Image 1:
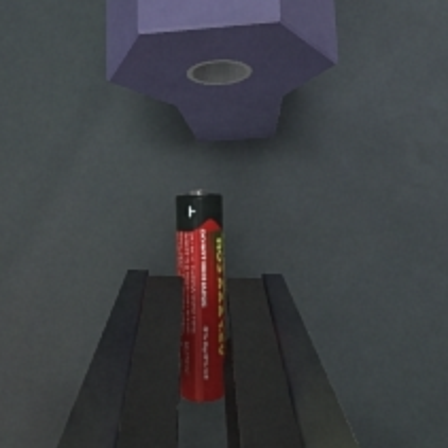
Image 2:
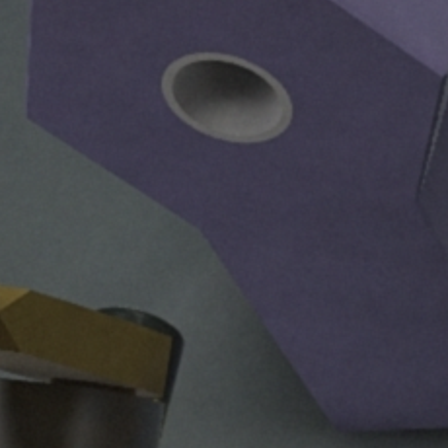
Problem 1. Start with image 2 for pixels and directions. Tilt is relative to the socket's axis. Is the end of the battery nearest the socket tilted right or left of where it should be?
left

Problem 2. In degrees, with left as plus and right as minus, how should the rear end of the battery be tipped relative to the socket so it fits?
+4.4°

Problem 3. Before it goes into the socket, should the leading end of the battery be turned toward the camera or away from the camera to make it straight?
away

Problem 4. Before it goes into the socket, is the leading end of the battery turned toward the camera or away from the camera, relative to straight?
toward

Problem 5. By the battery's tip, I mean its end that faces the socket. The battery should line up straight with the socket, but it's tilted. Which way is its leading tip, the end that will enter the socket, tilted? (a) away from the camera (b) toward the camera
b

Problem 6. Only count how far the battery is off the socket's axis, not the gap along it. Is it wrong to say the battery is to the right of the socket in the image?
Yes

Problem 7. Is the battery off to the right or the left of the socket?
It's off to the left.

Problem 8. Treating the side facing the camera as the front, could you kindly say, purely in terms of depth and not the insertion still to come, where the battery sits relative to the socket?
Behind it
